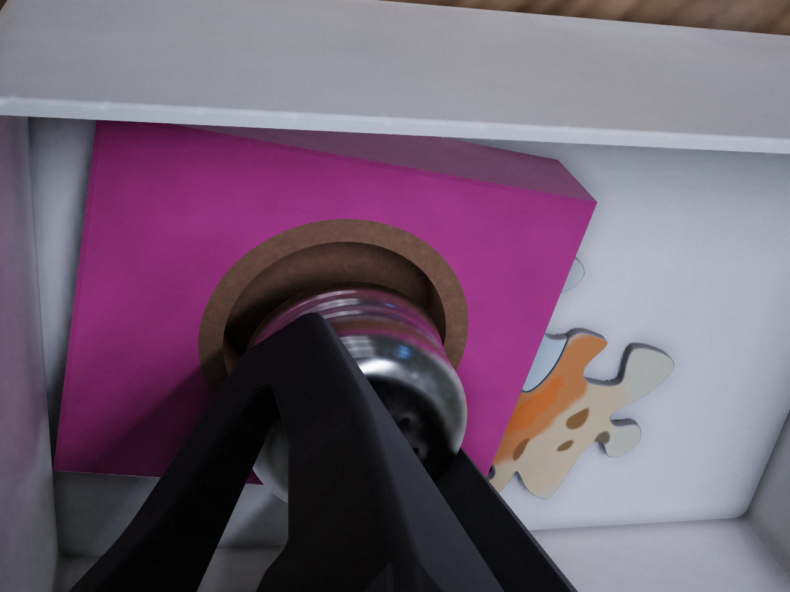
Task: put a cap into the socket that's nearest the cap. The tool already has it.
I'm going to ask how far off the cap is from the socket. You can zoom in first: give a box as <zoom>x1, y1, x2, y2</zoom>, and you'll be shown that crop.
<zoom>150, 130, 540, 520</zoom>
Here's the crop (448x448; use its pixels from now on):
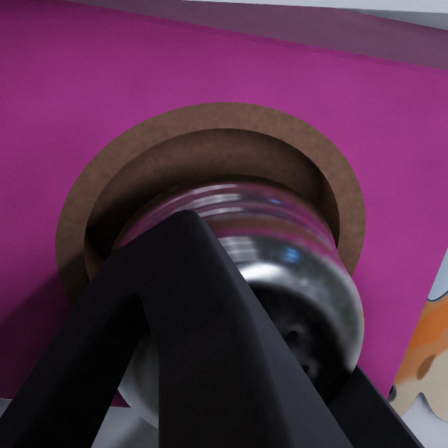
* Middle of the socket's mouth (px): (214, 243)
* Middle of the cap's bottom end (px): (223, 272)
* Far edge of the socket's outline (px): (241, 339)
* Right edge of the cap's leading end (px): (334, 243)
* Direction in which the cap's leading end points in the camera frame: [-0.17, -0.52, 0.83]
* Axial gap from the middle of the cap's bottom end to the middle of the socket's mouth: 1.5 mm
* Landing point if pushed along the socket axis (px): (221, 266)
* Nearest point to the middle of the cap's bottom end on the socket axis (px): (216, 249)
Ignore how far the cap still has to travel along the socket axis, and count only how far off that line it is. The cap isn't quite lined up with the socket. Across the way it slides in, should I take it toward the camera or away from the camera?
toward
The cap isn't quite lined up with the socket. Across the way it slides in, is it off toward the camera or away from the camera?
away
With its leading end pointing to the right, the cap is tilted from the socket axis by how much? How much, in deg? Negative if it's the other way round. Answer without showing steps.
2
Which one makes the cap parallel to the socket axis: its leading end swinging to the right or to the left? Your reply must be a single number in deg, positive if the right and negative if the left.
-2
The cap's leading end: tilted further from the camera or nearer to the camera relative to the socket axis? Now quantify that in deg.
Nearer, 1 deg
